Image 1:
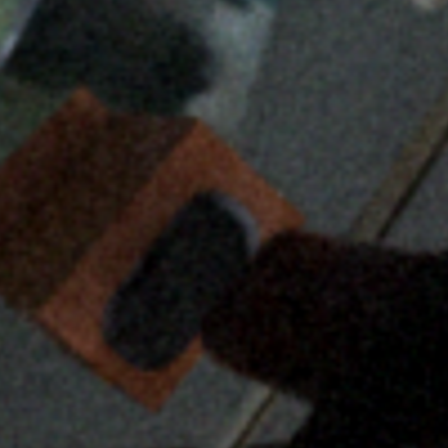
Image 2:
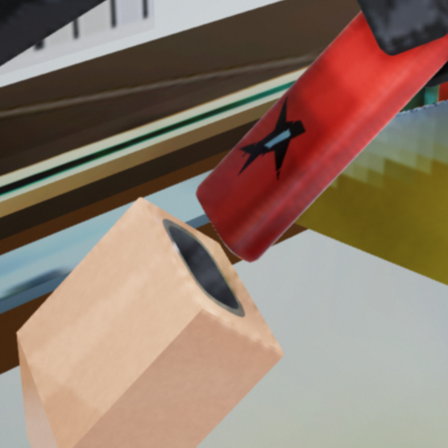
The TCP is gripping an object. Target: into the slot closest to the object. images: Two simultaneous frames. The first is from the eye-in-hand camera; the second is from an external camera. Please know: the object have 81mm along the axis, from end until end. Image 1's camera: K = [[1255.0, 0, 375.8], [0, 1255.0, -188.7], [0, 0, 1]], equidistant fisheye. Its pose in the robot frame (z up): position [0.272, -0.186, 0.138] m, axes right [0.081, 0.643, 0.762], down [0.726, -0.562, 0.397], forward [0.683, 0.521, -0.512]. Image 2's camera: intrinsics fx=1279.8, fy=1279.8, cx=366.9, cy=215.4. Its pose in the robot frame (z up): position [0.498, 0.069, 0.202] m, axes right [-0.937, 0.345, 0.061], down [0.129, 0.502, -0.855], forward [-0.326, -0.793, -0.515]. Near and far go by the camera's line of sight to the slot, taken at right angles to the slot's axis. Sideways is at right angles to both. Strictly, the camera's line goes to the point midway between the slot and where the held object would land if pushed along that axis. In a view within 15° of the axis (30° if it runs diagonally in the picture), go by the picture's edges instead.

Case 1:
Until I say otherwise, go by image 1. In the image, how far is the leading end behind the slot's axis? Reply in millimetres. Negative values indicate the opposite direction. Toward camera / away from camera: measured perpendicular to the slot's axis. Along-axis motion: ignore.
7.4

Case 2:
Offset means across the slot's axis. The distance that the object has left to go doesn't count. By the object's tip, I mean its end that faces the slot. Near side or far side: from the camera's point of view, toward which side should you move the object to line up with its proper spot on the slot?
Near side

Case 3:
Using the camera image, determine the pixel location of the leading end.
[255, 296]

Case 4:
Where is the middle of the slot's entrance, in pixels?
[182, 280]

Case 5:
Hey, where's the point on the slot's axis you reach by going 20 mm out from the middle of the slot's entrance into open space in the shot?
[235, 299]

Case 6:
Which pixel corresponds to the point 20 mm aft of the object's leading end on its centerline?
[318, 315]

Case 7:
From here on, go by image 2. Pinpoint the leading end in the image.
[221, 228]

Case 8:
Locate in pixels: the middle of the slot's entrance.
[203, 266]

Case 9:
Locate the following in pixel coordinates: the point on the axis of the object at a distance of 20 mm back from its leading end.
[287, 158]

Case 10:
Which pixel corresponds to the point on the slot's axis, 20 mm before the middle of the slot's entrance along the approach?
[266, 198]

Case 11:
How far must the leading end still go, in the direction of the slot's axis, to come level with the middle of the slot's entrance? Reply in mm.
10.5 mm

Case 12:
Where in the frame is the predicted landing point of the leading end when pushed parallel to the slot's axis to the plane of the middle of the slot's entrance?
[187, 265]

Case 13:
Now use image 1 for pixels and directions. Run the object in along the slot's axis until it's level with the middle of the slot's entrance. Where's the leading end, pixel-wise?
[226, 287]
